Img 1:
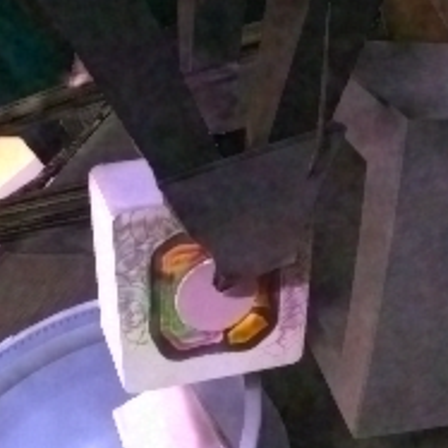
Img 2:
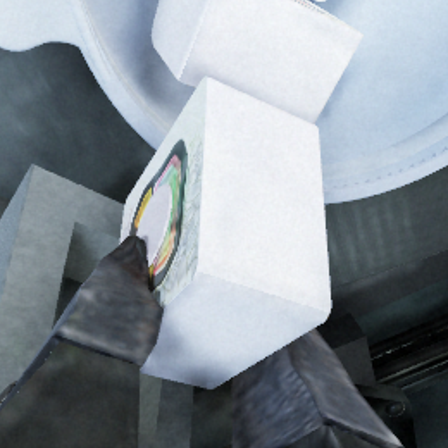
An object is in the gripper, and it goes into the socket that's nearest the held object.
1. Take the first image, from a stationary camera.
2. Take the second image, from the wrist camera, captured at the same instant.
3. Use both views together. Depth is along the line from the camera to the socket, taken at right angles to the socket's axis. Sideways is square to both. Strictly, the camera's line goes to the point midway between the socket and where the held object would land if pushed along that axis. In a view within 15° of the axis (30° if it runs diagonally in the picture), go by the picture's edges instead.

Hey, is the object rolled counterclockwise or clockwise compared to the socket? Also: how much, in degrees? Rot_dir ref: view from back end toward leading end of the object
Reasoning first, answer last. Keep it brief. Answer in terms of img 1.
Across its leading end, its midline runs from (282, 331) to (292, 164)
Matched to the socket, that would run from (281, 331) to (293, 164)
So it's rolled about 1° counterclockwise
Final answer: Counterclockwise, 1 deg
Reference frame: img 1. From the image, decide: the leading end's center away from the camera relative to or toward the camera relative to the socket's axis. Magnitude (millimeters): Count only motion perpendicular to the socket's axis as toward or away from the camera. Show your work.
Img 1: leading end at (287, 253), socket at (332, 236)
Img 2: leading end at (164, 293), socket at (113, 325)
Let g be the gap along the axis, d the offset away from img 1's camera, and s the offset downward in img 1
s ≈ 2.6 mm
In img 1 it looks 9.2 mm out along the axis: 0.94 g + 0.33 d = 9.2
In img 2 it looks 12.3 mm out along the axis: 0.57 g + 0.77 d + 0.3 s = 12.3
Solving: g = 6.1 mm, d = 10.4 mm
Final answer: Away, 10.4 mm
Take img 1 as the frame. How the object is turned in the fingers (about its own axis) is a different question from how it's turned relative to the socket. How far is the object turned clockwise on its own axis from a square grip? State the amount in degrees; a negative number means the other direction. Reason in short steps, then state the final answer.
Across its leading end, its midline runs from (282, 331) to (292, 164)
Square in the fingers, that would run from (279, 327) to (295, 167)
So it's rolled about 4° counterclockwise
Final answer: -4
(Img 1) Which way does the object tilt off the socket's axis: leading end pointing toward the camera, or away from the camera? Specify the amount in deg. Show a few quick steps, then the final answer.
If it were straight, the object would be seen about 74° from end-on
It's seen about 69° from end-on
Its back end leans 74 - 69 = 5° toward the camera, so its leading end points away from the camera
Final answer: Away, 5 deg
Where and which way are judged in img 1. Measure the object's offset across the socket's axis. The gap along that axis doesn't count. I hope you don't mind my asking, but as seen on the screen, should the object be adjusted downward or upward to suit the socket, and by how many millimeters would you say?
Upward, 2.6 mm
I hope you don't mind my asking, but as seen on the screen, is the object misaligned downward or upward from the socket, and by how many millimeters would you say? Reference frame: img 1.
Downward, 2.6 mm
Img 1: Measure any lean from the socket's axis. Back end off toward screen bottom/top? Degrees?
Toward screen bottom, 4°
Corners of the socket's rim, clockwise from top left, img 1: (319, 111), (368, 162), (341, 362), (304, 291)
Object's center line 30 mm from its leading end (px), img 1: (141, 275)
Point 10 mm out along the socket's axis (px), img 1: (281, 239)
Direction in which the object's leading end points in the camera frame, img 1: [0.97, -0.18, 0.16]
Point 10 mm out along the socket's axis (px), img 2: (137, 306)
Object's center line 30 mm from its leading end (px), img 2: (241, 212)
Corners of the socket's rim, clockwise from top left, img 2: (73, 220), (173, 261), (156, 437), (36, 406)
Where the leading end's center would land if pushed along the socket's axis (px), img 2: (150, 304)
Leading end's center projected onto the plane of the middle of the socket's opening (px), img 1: (316, 250)
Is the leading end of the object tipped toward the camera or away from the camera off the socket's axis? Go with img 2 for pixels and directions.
Away
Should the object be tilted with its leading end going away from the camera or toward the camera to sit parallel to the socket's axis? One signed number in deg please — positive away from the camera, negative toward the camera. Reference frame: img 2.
-4
